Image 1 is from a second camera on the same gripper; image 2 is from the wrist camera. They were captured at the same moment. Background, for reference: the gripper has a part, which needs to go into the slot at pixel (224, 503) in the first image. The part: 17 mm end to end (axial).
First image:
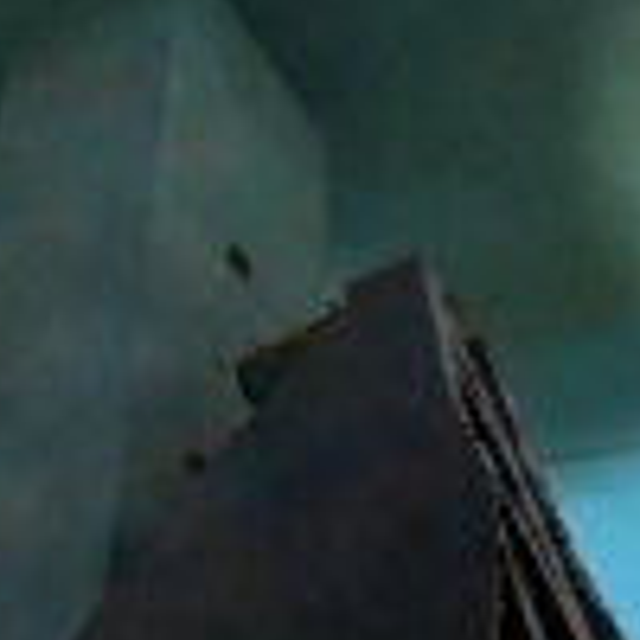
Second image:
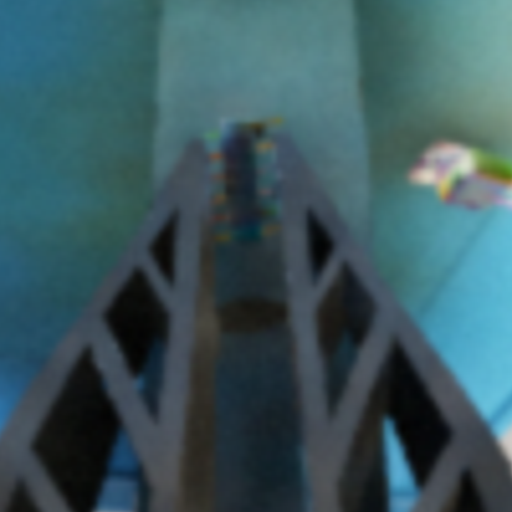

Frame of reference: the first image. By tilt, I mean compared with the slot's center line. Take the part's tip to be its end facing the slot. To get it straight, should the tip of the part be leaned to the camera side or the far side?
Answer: Lean it 8° to the far side.

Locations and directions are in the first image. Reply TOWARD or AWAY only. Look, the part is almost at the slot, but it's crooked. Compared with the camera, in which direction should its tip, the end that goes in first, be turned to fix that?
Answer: AWAY

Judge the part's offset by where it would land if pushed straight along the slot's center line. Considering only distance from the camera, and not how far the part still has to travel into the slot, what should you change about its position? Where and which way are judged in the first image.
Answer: Move it closer to the camera

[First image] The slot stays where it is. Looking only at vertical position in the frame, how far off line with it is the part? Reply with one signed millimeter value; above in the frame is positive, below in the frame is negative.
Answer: +5.6 mm

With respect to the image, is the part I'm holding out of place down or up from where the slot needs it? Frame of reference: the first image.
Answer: up

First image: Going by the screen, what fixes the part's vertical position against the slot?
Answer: Bring it lower

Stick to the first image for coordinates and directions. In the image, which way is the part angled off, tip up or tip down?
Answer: Tip down

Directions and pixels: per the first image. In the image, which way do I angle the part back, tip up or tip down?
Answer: Tip up
